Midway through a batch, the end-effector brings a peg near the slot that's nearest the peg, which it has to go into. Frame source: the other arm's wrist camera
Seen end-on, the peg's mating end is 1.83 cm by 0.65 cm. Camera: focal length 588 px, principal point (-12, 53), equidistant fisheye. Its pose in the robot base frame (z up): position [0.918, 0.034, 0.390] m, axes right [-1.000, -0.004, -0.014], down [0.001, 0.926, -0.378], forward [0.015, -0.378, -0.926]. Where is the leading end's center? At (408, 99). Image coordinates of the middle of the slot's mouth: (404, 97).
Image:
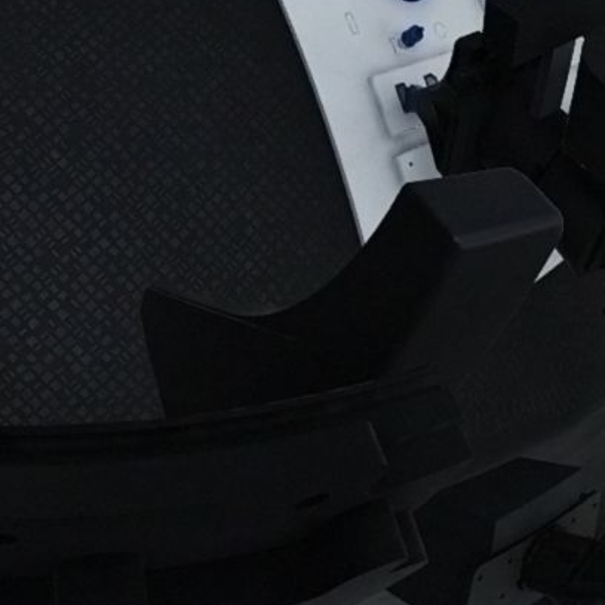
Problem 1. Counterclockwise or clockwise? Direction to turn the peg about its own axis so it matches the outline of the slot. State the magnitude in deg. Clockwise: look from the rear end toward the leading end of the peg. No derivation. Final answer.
22° counterclockwise

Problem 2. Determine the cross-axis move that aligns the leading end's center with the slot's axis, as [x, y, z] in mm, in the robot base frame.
[0.5, -2.2, 0.0]

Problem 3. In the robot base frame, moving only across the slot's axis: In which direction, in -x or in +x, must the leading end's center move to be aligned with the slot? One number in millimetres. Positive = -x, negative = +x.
-0.5

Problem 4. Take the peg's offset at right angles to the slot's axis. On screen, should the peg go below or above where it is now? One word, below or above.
above

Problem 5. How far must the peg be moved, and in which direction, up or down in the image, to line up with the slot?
2.2 mm up

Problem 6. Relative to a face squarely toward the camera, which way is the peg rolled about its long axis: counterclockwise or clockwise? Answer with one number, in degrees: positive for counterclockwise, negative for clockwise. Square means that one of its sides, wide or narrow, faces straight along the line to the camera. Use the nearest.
-9

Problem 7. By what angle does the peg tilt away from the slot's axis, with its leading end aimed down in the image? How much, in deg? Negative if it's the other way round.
-12

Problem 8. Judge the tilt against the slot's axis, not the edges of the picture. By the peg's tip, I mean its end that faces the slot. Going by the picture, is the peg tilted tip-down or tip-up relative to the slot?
tip-up

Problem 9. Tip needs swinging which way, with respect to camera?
Toward the camera.

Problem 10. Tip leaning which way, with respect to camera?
Away from the camera.

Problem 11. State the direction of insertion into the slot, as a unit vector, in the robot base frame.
[0.00, 0.00, -1.00]

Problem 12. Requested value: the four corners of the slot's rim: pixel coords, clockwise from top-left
(397, 87), (403, 85), (411, 108), (405, 110)

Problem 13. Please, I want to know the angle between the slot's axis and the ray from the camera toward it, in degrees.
43

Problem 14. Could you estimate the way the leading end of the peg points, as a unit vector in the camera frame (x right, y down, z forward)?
[0.18, 0.10, 0.98]

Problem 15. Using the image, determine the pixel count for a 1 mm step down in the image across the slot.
1.2

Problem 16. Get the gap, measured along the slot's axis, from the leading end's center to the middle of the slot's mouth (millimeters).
3.3

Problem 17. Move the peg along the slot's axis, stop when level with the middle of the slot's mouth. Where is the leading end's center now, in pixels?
(405, 100)
